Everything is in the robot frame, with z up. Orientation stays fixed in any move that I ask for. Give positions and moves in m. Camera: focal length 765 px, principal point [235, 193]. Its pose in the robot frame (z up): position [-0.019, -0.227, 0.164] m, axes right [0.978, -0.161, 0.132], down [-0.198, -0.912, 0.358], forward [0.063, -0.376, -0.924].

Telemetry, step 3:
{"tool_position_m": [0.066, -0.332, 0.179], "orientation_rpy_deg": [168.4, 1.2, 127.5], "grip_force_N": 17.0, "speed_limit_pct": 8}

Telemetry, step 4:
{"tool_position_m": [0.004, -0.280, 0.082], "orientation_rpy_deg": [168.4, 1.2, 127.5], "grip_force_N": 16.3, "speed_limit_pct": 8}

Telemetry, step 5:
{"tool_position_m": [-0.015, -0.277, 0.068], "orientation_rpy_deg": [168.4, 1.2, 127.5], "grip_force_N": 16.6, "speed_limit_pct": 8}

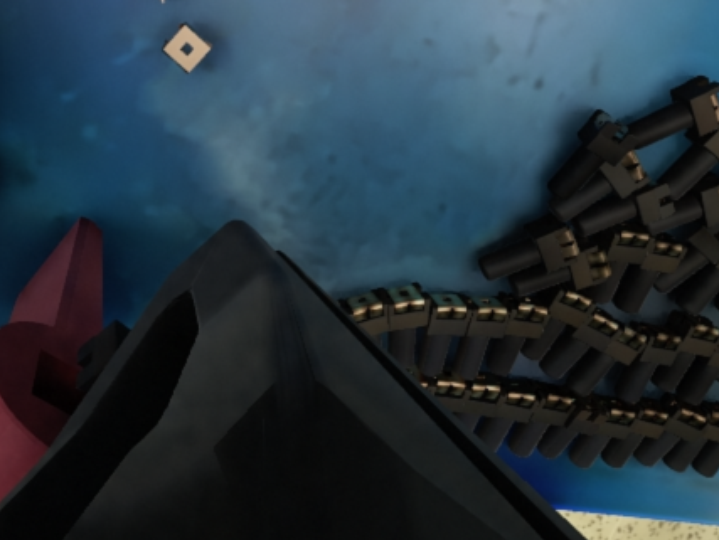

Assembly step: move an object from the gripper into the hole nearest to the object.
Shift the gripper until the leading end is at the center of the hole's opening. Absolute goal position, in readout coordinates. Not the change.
[-0.020, -0.279, 0.064]
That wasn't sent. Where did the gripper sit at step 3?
[0.066, -0.332, 0.179]
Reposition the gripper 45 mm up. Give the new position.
[-0.015, -0.277, 0.113]
